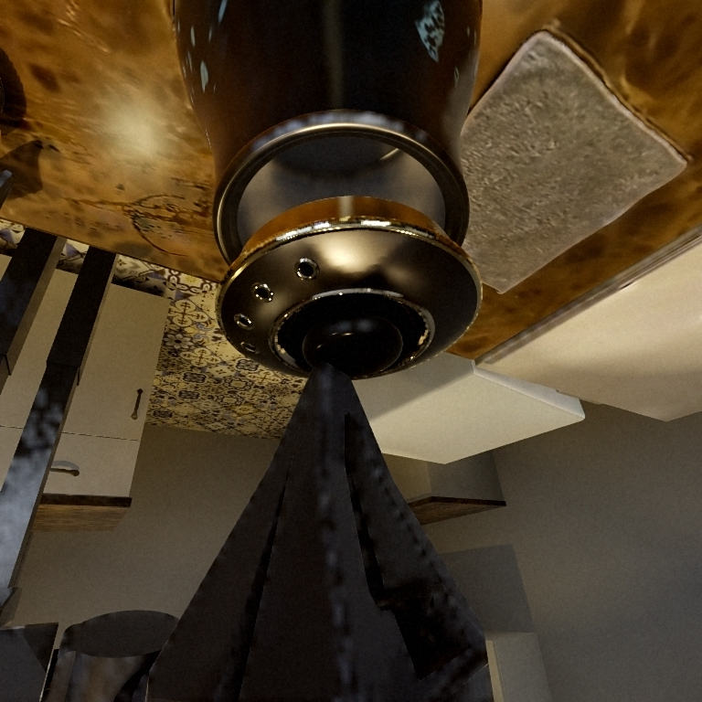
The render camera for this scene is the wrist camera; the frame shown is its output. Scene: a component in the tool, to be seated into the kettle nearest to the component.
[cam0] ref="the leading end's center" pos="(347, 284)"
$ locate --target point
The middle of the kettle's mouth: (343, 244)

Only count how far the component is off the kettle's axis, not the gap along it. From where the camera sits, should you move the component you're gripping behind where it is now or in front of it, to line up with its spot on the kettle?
Behind

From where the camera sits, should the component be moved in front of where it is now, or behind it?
behind
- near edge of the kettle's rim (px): (335, 131)
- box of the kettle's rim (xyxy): [222, 132, 458, 312]
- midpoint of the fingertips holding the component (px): (332, 370)
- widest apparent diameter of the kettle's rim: 236 px
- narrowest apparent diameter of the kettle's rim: 178 px
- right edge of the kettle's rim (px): (458, 236)
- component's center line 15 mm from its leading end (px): (350, 322)
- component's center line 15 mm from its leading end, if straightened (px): (350, 322)
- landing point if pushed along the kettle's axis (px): (343, 233)
